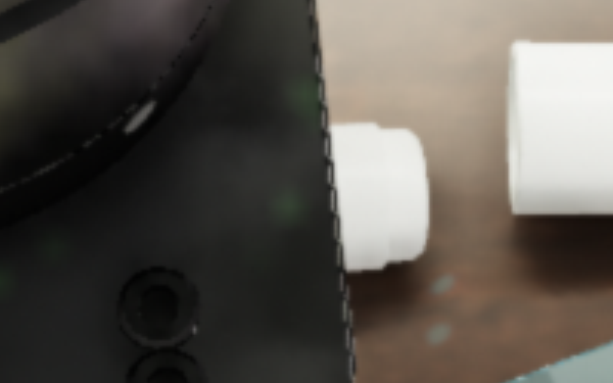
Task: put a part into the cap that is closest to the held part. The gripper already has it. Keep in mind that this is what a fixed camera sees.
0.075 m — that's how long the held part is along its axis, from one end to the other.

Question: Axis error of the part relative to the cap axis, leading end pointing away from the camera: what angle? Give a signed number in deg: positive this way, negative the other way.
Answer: 10
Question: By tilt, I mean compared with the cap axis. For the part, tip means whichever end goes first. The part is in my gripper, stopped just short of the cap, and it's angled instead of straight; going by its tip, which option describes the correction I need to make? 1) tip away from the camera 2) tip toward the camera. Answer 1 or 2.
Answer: 2
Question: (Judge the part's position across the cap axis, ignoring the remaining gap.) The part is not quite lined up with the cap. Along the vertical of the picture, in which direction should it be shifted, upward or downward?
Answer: Upward
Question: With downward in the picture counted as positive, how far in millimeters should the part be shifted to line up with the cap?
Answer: -7 mm
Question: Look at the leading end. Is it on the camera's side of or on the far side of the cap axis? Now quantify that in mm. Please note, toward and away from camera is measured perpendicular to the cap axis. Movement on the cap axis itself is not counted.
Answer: Can't tell exactly from this view: somewhere between 8 mm to the camera's side and 16 mm to the far side. I'd look again from closer, or from another side.
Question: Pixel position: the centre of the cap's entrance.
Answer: [512, 128]
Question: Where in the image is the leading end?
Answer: [416, 194]
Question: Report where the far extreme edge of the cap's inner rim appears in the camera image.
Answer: [508, 129]
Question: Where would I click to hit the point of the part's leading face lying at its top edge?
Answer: [413, 128]
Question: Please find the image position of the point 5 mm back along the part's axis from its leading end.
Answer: [372, 196]
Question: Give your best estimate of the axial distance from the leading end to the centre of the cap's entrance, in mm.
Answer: 11 mm
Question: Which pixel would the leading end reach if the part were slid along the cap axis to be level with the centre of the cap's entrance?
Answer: [512, 193]
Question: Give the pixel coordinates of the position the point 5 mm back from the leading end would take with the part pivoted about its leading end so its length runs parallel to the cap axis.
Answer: [372, 194]
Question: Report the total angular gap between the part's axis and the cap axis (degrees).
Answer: 10°
